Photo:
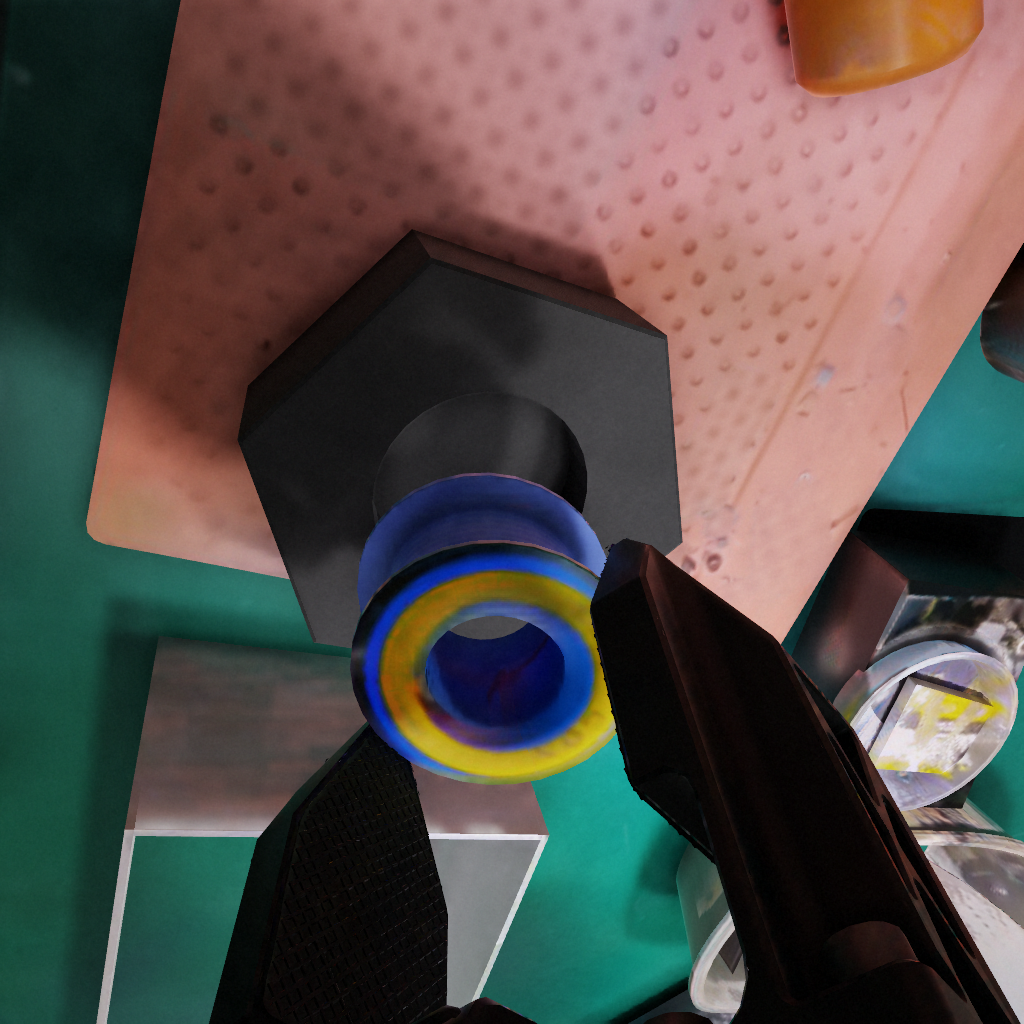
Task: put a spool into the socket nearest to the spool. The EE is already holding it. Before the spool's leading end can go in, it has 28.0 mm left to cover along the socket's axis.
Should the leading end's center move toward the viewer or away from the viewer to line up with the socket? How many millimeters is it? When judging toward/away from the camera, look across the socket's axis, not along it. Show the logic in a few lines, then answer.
Leading end at (483, 588), socket at (482, 497)
Gap along the axis ≈ 28.0 mm
Pushed straight in, it lands at (457, 512)
Its miss has a component of 5.6 px away from the viewer
Scale that way ≈ 4.38 px/mm
Offset = 5.6 / 4.38 = 1.3 mm
=> toward, 1.3 mm
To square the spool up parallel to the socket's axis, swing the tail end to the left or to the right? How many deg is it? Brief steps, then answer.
Leading end at (483, 588)
20 mm back along its center line: (477, 662)
If it were straight, that would be at (508, 661)
The difference has a component of 28.8 px to the left
At about 6.74 px/mm, that's 28.8 / 6.74 = 4.3 mm
Its tail end leans asin(4.3 / 20) = 12° that way, so its leading end points to the right
=> right, 12°
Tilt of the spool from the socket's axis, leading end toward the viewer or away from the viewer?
away
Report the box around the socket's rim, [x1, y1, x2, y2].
[372, 392, 587, 590]
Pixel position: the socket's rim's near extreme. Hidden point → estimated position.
(447, 398)
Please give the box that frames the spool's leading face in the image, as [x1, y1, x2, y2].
[358, 473, 609, 688]
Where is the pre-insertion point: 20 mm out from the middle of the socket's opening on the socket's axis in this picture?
(503, 547)
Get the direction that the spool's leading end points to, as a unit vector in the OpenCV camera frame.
[0.01, -0.46, 0.89]
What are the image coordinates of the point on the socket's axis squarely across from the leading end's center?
(512, 571)
